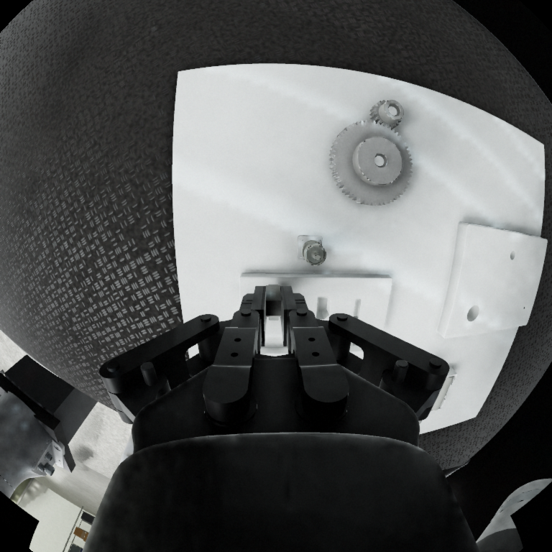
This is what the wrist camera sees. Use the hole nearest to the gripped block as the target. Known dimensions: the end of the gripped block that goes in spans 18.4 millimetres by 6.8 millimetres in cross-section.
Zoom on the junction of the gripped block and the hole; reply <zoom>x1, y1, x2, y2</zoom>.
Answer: <zoom>240, 230, 350, 340</zoom>
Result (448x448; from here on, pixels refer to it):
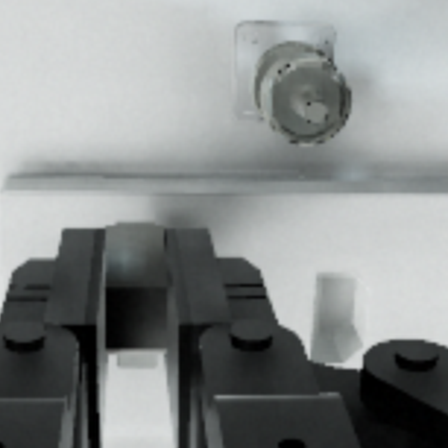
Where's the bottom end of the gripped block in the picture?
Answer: (135, 273)
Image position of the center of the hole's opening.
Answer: (137, 320)
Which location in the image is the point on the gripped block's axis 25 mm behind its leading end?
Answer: (136, 317)
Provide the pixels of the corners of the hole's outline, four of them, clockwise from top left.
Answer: (117, 270), (159, 271), (157, 368), (117, 367)
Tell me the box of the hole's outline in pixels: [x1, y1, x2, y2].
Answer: [117, 270, 159, 368]
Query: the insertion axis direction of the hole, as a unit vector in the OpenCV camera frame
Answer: [-0.01, -0.30, 0.95]
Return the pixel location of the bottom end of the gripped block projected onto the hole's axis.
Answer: (138, 338)
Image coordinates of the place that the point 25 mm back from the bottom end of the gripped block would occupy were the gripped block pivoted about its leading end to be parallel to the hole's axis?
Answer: (135, 337)
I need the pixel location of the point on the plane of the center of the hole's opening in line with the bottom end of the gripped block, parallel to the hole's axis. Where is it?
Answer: (135, 257)
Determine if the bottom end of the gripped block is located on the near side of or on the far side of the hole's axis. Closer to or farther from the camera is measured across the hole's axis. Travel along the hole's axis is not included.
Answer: Near side
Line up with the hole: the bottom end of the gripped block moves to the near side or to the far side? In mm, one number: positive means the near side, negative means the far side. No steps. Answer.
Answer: -12
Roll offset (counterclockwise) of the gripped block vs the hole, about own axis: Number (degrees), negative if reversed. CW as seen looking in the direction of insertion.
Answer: +1
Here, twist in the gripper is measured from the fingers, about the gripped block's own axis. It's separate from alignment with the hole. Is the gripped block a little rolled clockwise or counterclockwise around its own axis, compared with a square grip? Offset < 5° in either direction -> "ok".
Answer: ok
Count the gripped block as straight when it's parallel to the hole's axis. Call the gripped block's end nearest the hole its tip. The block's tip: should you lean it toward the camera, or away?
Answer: toward
